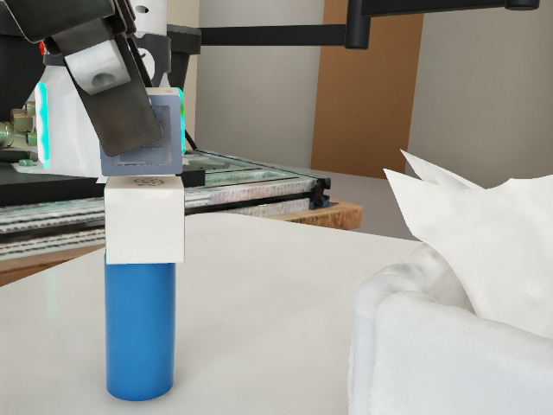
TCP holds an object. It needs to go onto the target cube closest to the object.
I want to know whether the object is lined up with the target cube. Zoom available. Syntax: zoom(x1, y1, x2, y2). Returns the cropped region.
zoom(80, 80, 220, 220)
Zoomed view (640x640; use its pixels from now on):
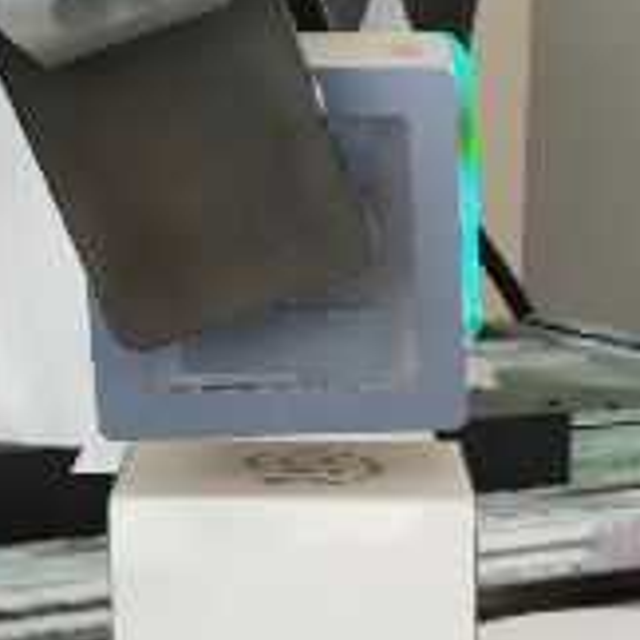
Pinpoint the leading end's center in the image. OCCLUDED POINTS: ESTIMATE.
(290, 395)
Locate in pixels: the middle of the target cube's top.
(296, 465)
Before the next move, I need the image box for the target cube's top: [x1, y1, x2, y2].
[103, 432, 480, 500]
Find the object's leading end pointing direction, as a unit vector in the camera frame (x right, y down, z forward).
[-0.02, 0.96, 0.29]
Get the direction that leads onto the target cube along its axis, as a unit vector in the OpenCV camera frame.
[-0.06, 0.97, 0.22]
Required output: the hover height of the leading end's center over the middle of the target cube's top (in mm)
5.6 mm
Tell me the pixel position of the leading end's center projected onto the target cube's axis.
(297, 401)
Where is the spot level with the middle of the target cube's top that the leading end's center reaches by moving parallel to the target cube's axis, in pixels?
(290, 458)
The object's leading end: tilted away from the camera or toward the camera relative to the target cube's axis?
away
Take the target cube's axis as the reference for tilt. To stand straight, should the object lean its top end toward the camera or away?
away
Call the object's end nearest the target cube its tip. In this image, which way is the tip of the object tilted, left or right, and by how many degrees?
Right, 3 degrees
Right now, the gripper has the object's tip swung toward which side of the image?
Right
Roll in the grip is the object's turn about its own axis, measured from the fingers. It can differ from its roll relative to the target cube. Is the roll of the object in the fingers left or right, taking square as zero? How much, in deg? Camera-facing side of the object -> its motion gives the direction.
right, 2°
